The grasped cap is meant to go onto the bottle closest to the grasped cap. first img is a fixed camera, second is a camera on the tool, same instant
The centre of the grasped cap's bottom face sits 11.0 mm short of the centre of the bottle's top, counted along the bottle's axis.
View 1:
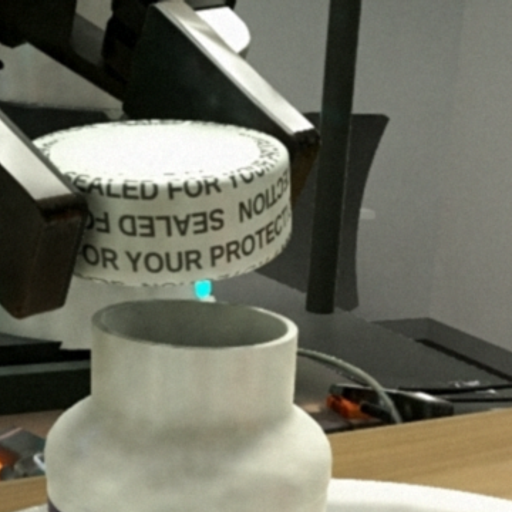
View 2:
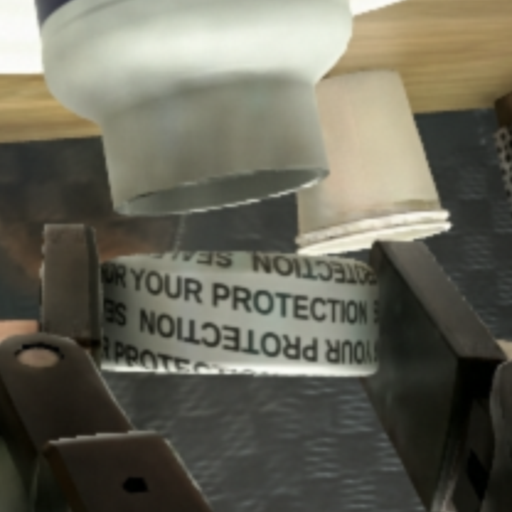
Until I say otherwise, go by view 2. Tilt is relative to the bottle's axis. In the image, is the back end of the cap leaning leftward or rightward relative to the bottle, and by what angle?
Leftward, 10°

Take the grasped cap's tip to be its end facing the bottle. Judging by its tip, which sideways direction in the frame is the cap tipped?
Right

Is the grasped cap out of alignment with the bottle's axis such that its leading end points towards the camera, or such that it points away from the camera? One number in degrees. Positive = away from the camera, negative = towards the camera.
0

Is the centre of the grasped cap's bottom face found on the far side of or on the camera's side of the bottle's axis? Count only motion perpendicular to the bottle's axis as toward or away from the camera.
Camera's side

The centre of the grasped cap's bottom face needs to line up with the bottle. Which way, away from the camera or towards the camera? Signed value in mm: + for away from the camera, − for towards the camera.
6.4
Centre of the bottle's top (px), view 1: (196, 321)
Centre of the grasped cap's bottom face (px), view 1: (164, 245)
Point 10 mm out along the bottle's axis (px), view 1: (198, 258)
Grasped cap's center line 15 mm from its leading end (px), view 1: (155, 148)
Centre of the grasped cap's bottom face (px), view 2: (232, 263)
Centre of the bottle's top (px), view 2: (221, 193)
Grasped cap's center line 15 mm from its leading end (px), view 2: (232, 370)
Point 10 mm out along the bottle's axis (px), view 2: (232, 260)
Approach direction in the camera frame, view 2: [-0.15, -0.98, 0.15]
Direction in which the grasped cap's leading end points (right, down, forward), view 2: [0.02, -0.99, 0.12]
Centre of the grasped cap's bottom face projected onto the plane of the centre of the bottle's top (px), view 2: (219, 187)
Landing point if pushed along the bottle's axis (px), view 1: (163, 314)

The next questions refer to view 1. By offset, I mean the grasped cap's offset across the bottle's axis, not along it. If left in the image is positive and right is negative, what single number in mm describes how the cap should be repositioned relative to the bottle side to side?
-5.2 mm

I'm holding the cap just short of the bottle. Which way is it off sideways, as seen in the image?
Left.
